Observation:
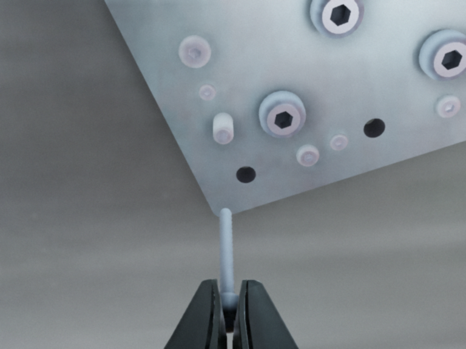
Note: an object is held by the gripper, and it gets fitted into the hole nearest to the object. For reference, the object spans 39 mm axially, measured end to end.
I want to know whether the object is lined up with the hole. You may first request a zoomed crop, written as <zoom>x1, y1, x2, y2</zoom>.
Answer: <zoom>120, 150, 300, 330</zoom>
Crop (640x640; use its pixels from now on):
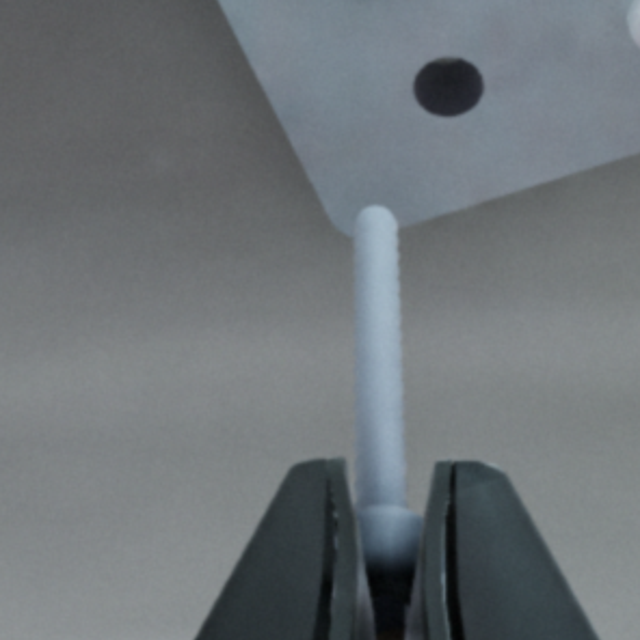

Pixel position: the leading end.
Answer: [375, 220]

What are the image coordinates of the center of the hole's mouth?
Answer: [448, 87]

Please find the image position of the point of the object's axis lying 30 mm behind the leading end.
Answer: [380, 497]

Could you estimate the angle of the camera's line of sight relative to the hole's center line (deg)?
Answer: 32 degrees

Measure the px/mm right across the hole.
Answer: 11.8

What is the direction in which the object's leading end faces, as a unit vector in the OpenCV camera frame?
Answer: [-0.03, -0.51, 0.86]

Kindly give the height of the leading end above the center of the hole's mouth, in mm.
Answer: 14 mm

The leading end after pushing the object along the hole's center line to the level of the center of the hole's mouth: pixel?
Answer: [373, 123]

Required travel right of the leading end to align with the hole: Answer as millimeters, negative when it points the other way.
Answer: 7

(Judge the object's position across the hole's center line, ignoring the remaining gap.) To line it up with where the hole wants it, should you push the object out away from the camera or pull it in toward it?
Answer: Pull in
